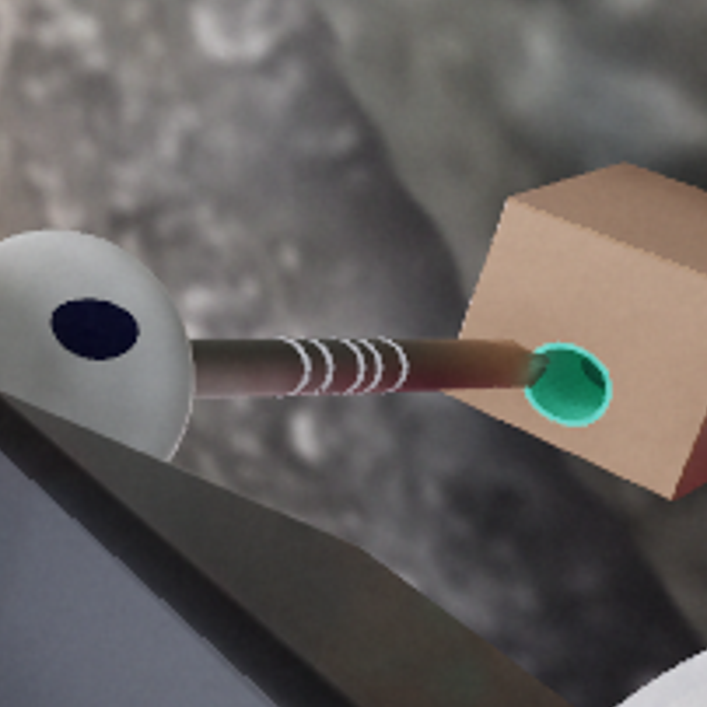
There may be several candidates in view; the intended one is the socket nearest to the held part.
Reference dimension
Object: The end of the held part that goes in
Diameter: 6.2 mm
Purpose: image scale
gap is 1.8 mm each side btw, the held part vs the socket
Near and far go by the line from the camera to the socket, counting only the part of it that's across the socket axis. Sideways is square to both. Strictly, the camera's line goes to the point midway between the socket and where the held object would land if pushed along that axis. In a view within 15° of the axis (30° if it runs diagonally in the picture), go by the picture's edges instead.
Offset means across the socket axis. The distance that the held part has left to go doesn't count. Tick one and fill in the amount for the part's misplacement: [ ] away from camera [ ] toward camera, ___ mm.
Toward camera, 4 mm
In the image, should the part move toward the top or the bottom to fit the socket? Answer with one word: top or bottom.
bottom
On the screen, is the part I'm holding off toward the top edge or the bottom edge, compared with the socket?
top
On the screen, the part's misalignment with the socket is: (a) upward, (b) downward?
(a) upward
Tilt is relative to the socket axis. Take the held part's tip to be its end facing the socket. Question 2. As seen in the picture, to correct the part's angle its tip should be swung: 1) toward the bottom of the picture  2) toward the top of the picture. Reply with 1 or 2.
2
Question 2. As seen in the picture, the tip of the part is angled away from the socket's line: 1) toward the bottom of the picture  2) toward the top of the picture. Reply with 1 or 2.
1
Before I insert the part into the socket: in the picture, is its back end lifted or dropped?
Lifted
